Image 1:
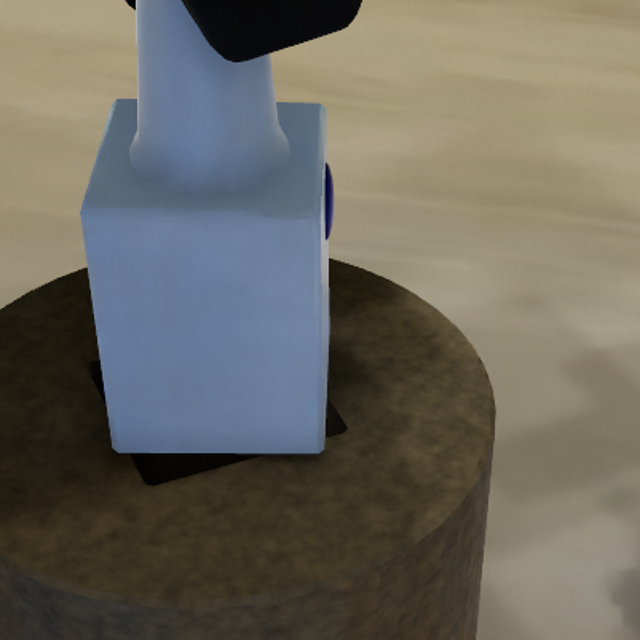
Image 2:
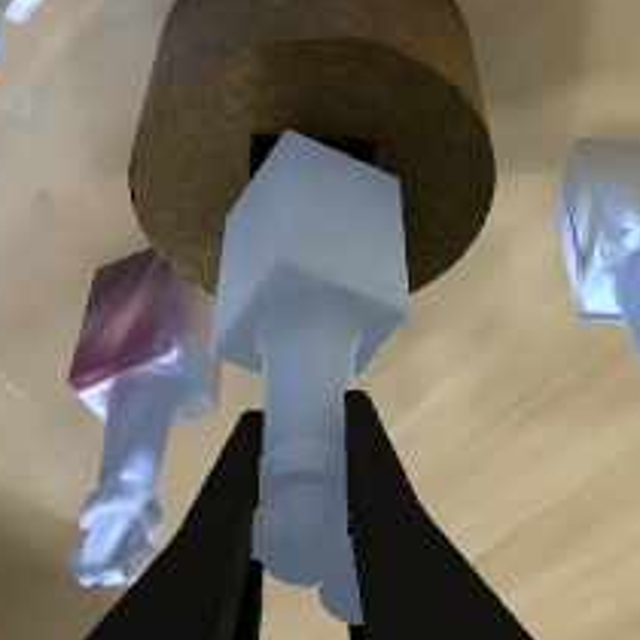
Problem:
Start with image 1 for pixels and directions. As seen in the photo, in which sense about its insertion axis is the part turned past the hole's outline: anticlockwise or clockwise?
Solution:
clockwise
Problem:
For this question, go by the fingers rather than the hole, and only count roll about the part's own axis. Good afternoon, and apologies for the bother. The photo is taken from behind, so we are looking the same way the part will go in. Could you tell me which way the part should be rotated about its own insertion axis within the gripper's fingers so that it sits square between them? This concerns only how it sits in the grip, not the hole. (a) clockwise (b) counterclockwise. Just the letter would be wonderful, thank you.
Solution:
b
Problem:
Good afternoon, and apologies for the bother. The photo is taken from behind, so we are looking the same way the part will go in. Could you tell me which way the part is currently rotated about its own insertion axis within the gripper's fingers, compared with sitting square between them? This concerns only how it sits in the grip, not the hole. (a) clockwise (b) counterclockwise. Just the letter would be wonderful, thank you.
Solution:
a
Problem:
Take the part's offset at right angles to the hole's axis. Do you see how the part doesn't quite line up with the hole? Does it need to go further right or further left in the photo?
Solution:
It needs to go further left.
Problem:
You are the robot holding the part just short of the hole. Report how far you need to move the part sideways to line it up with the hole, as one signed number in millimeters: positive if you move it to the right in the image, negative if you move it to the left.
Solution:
-1.5 mm
